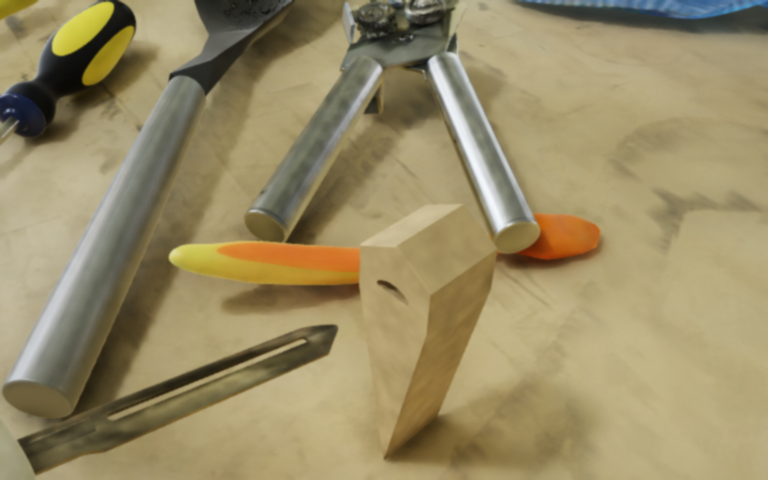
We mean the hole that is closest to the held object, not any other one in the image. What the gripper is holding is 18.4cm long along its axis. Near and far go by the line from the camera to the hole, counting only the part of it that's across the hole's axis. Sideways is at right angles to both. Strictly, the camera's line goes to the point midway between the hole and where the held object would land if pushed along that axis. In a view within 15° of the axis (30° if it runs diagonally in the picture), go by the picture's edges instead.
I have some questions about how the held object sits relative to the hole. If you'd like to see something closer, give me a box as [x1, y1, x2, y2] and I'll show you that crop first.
[200, 220, 420, 440]
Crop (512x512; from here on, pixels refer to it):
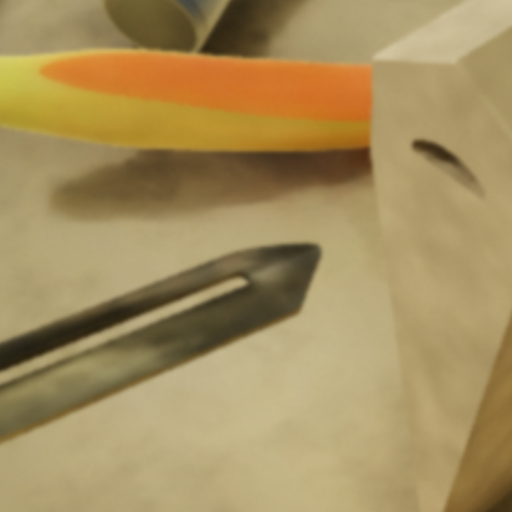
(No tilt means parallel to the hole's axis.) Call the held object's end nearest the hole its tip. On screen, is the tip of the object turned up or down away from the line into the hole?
down
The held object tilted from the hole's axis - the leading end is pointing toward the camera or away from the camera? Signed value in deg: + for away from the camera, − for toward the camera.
10.0
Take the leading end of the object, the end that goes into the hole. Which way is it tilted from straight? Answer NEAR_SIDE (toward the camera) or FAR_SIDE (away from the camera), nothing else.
FAR_SIDE
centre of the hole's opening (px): (448, 163)
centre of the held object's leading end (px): (319, 249)
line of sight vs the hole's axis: 57.8 degrees
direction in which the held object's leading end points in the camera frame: [0.69, -0.25, 0.67]
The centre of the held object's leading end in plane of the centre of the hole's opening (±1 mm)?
no
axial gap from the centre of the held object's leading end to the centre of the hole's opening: 17.5 mm
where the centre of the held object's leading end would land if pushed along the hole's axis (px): (447, 164)
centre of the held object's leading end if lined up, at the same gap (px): (320, 248)
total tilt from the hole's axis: 12.5 degrees
